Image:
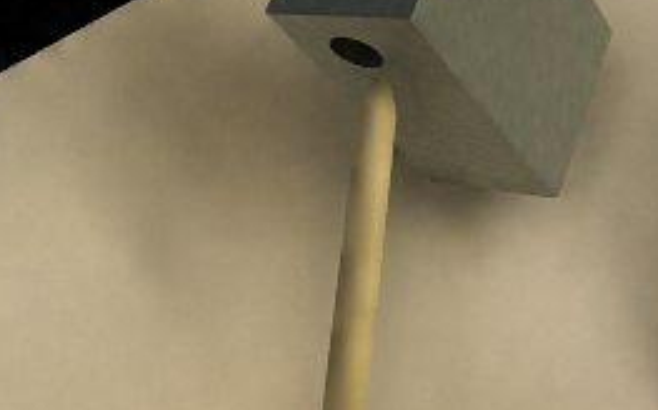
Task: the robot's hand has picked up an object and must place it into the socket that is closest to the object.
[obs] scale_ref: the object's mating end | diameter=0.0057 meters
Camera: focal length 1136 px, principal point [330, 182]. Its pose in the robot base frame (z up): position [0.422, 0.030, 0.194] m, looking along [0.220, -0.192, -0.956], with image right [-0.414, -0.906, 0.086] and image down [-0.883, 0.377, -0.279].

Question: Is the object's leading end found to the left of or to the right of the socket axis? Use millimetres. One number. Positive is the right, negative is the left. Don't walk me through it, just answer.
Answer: +4.7
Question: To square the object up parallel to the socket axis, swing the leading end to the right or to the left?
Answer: right
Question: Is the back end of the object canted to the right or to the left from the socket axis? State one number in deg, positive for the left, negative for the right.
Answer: -14
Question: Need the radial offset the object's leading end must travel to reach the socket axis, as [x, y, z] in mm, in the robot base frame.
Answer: [3.3, 3.3, 1.3]
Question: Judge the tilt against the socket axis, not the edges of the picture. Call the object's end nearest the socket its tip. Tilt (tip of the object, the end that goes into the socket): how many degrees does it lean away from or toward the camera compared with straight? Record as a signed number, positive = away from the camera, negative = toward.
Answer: 2°
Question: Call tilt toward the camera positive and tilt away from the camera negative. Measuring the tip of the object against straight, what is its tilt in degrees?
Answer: -2°
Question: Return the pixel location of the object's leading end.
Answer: [381, 78]
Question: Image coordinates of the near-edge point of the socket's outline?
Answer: [360, 41]
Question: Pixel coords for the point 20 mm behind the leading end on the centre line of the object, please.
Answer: [366, 209]
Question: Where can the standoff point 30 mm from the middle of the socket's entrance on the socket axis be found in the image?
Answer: [281, 239]
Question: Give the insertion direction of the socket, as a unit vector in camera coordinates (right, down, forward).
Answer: [0.35, -0.89, 0.29]
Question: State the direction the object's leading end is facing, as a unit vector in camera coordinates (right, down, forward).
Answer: [0.12, -0.94, 0.32]
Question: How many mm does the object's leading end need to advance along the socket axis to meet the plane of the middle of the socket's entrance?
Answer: 1.9 mm
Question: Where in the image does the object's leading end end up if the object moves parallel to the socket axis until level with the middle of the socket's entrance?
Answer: [385, 67]
